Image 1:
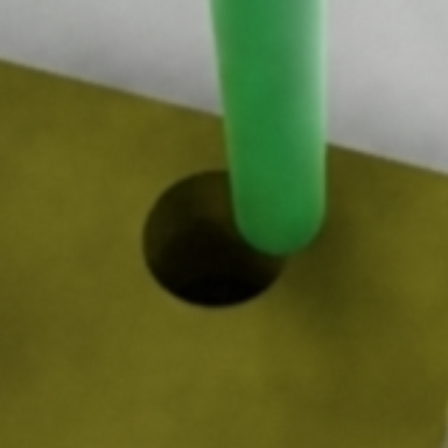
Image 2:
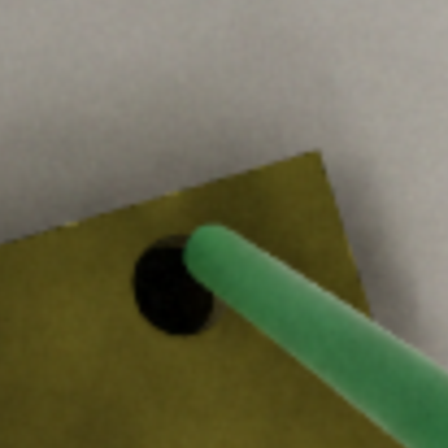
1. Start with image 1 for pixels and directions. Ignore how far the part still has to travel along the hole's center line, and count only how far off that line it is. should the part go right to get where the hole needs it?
no
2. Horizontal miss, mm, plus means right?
5 mm
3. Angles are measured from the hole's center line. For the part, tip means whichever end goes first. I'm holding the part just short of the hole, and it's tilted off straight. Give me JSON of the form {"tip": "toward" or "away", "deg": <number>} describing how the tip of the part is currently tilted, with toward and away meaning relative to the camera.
{"tip": "away", "deg": 17}
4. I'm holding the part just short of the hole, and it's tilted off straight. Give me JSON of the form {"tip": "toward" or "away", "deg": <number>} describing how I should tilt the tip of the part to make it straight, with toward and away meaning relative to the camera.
{"tip": "toward", "deg": 17}
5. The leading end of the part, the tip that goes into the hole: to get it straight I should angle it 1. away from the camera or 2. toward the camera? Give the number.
2
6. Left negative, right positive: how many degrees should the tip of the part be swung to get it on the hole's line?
-2°
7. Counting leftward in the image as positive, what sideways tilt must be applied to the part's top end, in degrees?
-2°
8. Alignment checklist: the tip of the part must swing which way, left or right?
left
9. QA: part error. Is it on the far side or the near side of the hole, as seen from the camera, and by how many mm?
Far side, 1 mm
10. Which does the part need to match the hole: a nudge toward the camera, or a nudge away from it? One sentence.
It needs a nudge toward the camera.
